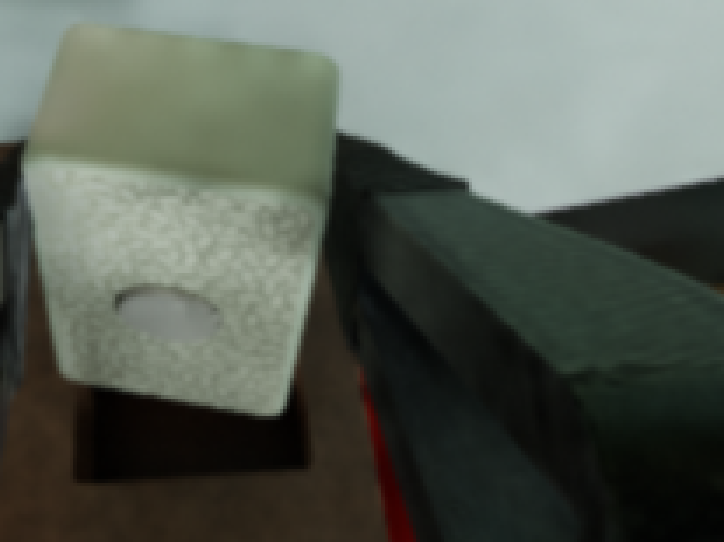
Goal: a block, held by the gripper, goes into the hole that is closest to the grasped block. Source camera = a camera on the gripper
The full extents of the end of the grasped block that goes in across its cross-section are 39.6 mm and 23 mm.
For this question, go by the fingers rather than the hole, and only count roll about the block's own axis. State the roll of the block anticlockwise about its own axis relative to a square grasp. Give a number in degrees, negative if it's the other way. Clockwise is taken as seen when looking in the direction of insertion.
-13
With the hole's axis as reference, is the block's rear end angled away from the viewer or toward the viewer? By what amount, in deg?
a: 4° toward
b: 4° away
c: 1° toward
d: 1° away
a
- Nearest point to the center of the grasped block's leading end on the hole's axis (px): [179, 337]
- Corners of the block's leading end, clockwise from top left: [94, 259], [291, 292], [276, 421], [63, 381]
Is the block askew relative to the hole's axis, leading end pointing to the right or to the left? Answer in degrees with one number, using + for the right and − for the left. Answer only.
-3
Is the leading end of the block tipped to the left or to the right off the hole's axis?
Left
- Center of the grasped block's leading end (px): [180, 335]
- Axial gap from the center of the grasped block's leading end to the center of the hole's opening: 25.1 mm
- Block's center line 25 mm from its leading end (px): [178, 270]
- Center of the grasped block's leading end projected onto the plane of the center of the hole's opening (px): [190, 398]
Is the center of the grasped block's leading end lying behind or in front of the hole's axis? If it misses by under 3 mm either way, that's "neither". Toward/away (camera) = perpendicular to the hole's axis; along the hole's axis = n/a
neither
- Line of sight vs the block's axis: 23°
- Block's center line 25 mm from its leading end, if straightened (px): [169, 261]
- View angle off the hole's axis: 24°
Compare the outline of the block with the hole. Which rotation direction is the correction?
Counterclockwise
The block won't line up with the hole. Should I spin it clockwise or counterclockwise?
Spin it 13° counterclockwise.
